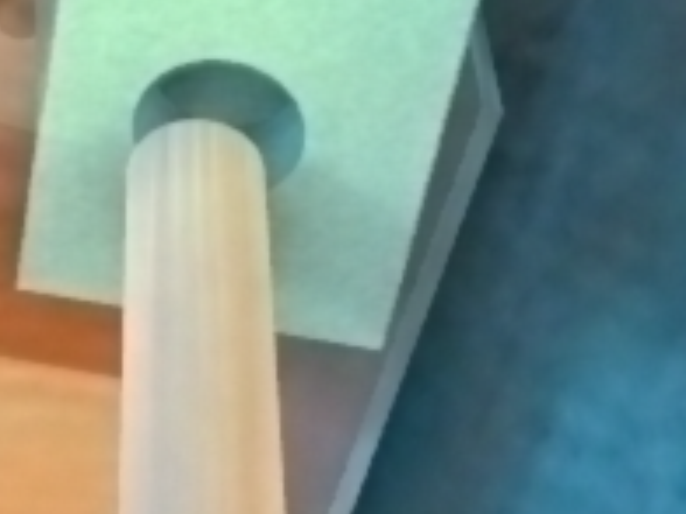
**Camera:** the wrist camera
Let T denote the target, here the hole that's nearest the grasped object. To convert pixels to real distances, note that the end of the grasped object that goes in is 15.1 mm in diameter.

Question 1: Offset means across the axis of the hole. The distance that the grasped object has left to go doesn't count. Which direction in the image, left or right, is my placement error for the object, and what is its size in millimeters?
Left, 1.9 mm

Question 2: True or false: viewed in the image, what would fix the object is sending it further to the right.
True

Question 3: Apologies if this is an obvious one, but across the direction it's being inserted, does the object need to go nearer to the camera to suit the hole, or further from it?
nearer

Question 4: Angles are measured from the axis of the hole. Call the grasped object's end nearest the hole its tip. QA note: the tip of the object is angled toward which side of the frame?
Left

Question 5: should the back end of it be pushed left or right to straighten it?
left

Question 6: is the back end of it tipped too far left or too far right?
right

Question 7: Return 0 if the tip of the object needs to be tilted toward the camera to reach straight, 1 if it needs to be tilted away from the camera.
1
